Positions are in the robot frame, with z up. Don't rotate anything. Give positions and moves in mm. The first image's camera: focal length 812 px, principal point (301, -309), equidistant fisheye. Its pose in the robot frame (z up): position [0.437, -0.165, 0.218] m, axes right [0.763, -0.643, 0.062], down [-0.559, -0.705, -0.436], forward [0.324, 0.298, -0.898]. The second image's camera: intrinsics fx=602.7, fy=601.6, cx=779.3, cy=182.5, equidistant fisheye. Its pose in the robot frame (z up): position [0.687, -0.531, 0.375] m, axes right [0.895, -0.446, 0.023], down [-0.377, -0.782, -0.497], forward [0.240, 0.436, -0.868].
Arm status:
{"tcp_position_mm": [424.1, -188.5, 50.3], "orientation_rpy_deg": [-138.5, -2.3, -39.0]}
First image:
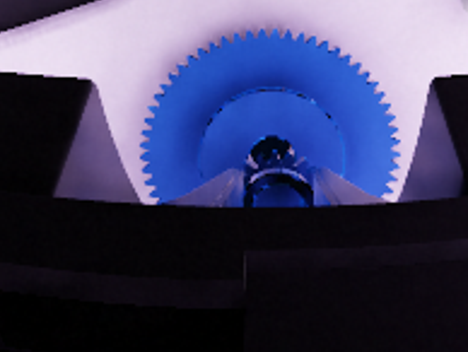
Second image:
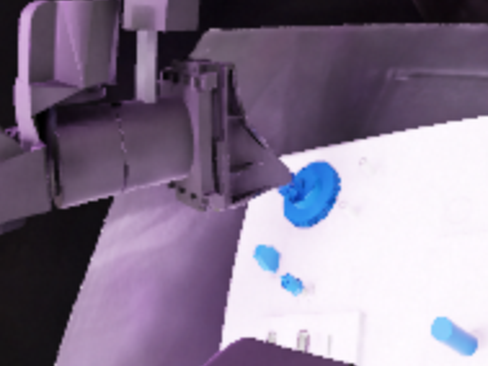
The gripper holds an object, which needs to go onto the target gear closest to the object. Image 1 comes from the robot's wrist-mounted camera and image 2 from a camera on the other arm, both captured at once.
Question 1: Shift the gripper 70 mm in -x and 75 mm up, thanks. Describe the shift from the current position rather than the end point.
[-70.0, 0.0, 75.0]
